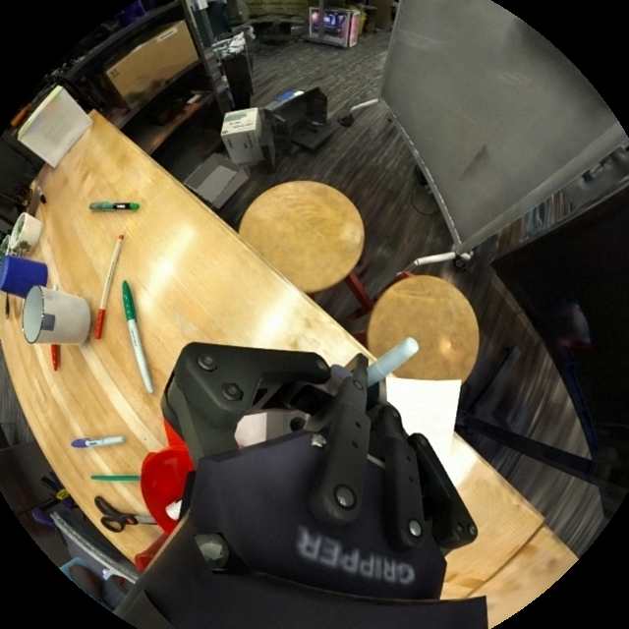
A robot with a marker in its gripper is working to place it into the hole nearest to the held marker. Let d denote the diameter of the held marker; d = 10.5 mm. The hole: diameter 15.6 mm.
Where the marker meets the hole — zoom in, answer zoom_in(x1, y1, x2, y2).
zoom_in(240, 370, 340, 470)
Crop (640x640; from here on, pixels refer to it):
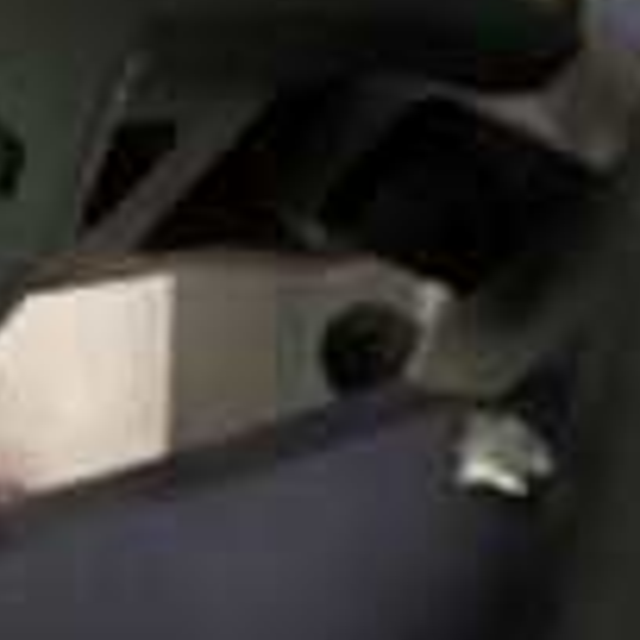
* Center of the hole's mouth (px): (376, 359)
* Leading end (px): (425, 318)
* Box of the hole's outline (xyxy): [319, 302, 430, 417]
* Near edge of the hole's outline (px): (328, 383)
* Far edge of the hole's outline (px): (422, 334)
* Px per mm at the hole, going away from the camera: 6.8
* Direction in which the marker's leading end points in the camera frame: [-0.48, 0.61, 0.63]
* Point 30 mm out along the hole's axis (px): (491, 298)
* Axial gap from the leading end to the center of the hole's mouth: 18.9 mm
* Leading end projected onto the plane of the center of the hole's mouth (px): (357, 354)

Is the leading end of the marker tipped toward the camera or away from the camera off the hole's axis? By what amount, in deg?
Unclear from this view: probably between 8.0° toward and 29.0° away. I'd look again from closer, or from another side.

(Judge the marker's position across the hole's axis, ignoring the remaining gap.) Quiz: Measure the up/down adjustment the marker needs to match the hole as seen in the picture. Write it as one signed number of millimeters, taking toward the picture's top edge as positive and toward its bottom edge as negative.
-1.6 mm

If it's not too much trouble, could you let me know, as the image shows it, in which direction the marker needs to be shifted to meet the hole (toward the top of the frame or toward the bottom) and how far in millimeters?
Toward the bottom of the frame, 1.6 mm

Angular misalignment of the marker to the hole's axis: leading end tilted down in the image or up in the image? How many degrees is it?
Can't tell exactly from this view: somewhere between 2.0° up and 35.0° down. A closer look or another angle would help.
